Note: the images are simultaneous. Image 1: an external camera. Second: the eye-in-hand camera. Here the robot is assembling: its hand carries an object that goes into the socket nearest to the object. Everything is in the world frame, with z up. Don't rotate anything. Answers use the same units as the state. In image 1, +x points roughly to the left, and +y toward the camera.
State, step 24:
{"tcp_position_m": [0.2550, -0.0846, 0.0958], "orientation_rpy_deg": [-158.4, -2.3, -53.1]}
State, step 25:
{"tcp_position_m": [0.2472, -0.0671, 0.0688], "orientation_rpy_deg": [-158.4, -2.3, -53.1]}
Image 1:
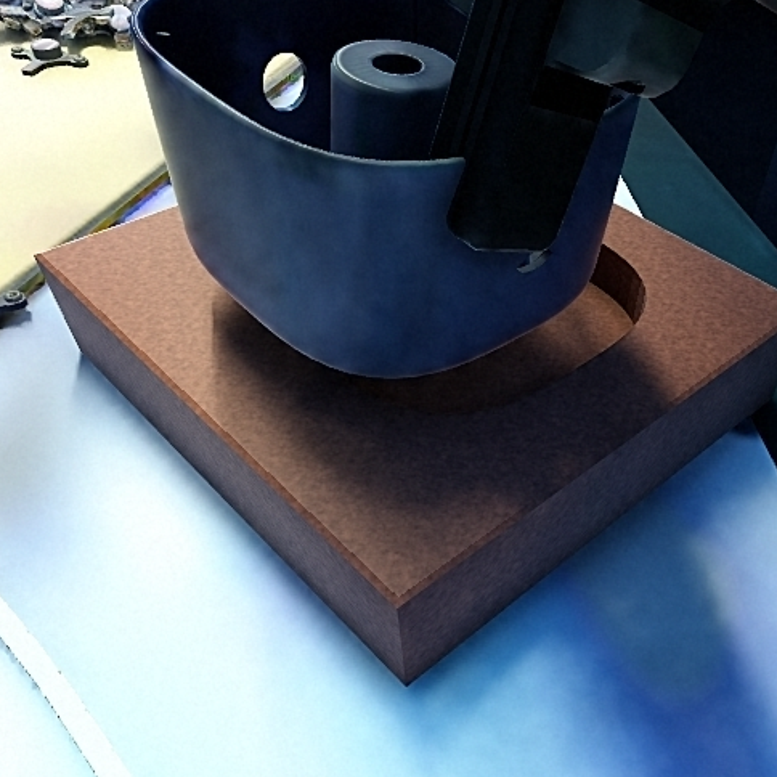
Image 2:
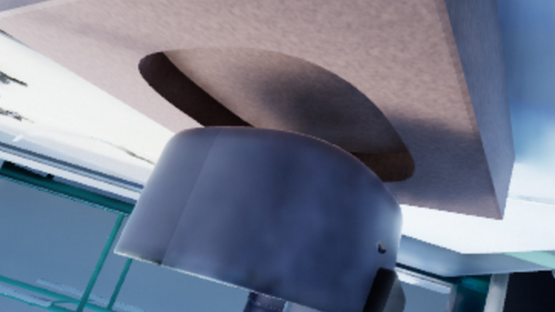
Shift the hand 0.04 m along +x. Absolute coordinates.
[0.2872, -0.0671, 0.0688]
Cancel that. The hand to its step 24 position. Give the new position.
[0.2550, -0.0846, 0.0958]
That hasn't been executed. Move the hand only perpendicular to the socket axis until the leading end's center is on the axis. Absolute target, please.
[0.2341, -0.0756, 0.0688]
